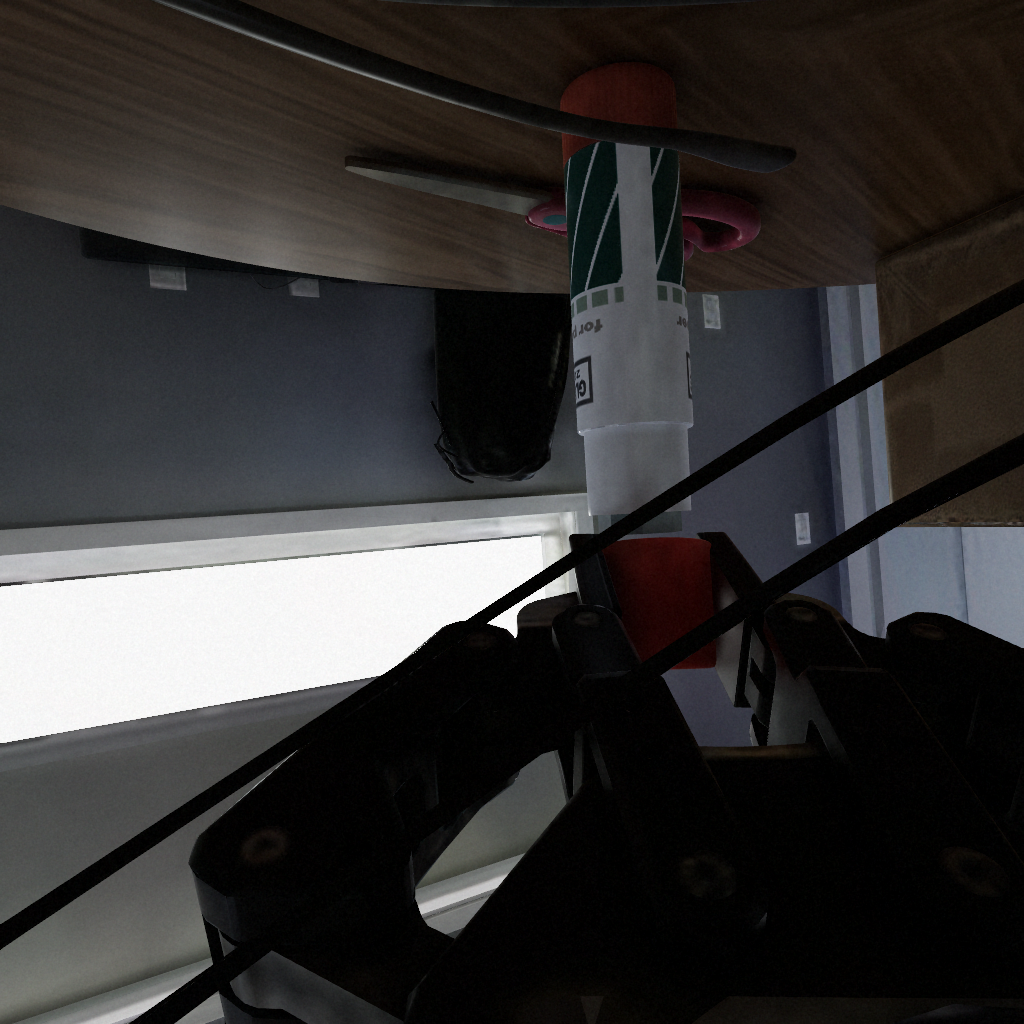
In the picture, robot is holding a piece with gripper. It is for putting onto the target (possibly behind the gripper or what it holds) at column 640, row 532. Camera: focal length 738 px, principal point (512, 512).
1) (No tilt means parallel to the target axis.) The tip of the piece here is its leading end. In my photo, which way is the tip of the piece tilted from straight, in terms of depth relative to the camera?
Away from the camera
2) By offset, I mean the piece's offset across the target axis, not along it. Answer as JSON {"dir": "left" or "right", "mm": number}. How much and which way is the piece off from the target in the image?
{"dir": "right", "mm": 2.0}
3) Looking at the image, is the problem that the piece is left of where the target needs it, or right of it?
It's right of it.
